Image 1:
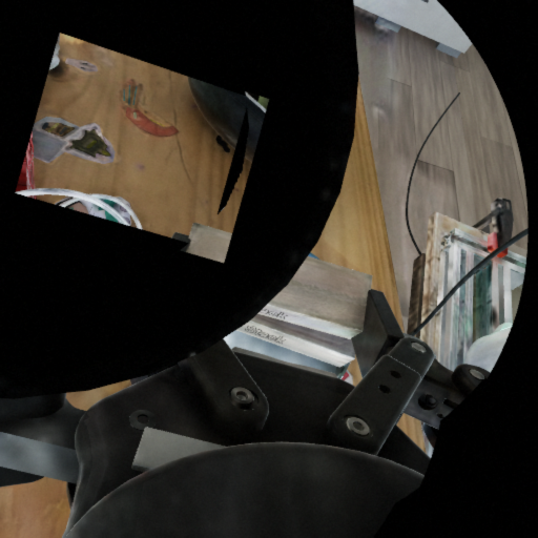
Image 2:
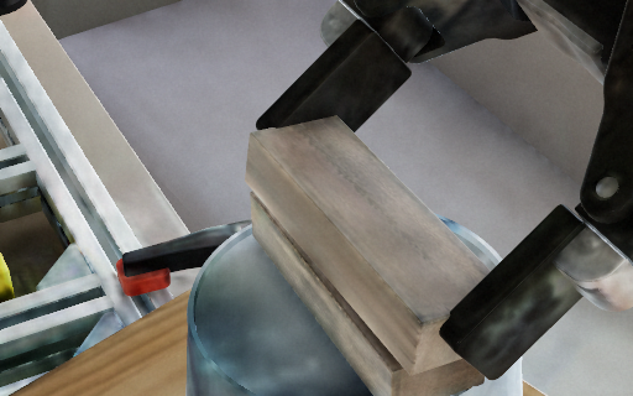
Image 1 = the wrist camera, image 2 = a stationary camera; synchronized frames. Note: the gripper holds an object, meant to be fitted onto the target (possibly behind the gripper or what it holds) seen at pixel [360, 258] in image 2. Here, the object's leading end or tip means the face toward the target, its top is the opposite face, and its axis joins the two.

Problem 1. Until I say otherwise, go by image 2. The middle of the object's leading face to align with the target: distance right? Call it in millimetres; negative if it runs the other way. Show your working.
Leading end at [365, 258], target at [360, 258]
Gap along the axis ≈ 5.7 mm
Pushed straight on, it lands at [365, 277]
Its miss has a component of 5.1 px right
Scale that way ≈ 4.23 px/mm
Offset = 5.1 / 4.23 = 1.2 mm
So: -1.2

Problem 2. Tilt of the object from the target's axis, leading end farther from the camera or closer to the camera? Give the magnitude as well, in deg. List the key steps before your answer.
If it were straight, the object would be seen about 51° from end-on
It's seen about 52° from end-on
Its top leans 52 - 51 = 1° farther from the camera, so its leading end points closer to the camera
So: closer, 1 degree

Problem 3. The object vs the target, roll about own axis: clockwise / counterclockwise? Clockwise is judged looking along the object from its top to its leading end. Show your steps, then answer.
Across its leading end, its midline runs from [319, 271] to [409, 246]
Matched to the target, that would run from [318, 269] to [410, 248]
So it's rolled about 4° counterclockwise
So: counterclockwise

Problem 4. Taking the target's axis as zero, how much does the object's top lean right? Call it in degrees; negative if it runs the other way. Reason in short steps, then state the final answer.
Leading end at [365, 258]
10 mm back along its center line: [371, 224]
If it were straight, that would be at [365, 224]
The difference has a component of 6.1 px right
At about 4.39 px/mm, that's 6.1 / 4.39 = 1.4 mm
Its top leans asin(1.4 / 10) = 8° that way, so its leading end points left
So: 8

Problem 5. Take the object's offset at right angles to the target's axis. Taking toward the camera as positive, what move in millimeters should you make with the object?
-7.1 mm
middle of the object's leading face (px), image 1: [270, 288]
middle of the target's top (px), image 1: [280, 303]
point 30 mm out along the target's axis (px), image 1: [306, 274]
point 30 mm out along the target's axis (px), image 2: [359, 155]
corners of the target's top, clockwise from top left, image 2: [246, 190], [334, 163], [491, 337], [391, 374]
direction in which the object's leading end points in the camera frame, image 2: [-0.12, 0.80, 0.58]
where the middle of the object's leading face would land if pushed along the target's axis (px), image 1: [266, 293]

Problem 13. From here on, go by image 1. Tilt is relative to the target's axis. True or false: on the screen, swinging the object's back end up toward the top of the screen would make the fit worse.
False

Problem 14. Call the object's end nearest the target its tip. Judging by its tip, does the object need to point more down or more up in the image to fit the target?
down
